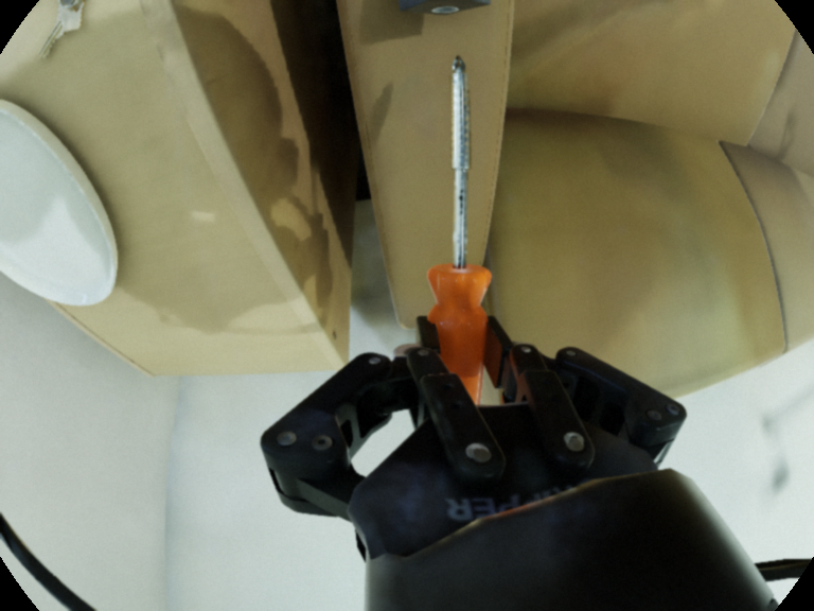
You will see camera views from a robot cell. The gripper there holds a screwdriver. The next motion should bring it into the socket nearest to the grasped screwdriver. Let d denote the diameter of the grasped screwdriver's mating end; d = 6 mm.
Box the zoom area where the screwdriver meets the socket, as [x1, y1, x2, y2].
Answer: [370, 0, 520, 150]
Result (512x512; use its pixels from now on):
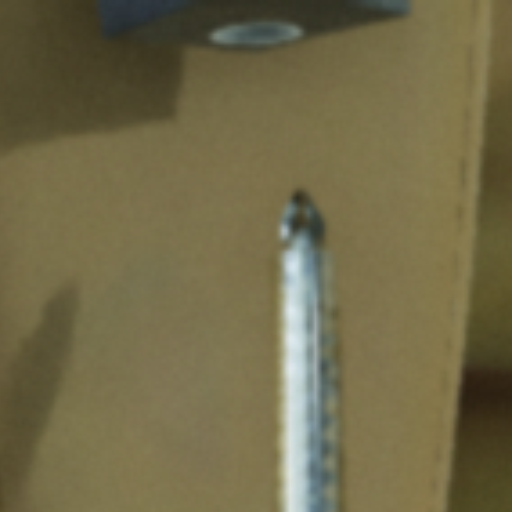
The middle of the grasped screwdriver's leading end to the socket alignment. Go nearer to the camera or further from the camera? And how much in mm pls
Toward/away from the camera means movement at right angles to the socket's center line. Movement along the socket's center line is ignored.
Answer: Unclear from this view: probably between 6.0 mm further and 16.0 mm further. A closer look or another angle would help.
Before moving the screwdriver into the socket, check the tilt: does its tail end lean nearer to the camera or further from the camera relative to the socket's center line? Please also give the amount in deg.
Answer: Nearer, 20°
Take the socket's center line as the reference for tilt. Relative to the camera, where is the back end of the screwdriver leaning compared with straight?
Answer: Toward the camera
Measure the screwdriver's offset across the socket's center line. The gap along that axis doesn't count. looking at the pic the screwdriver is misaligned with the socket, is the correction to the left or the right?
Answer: to the left
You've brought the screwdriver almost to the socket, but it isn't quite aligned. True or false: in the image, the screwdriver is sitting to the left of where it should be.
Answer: False
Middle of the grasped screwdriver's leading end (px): (301, 190)
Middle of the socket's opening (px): (256, 34)
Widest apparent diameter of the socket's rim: 77 px
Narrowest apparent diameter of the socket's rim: 16 px
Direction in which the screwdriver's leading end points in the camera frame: [-0.01, -0.96, -0.29]
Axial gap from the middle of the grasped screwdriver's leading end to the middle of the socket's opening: 26.4 mm
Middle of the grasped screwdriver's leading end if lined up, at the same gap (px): (275, 197)
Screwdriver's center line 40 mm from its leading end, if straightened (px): (323, 456)
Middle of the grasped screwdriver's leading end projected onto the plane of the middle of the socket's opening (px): (282, 20)
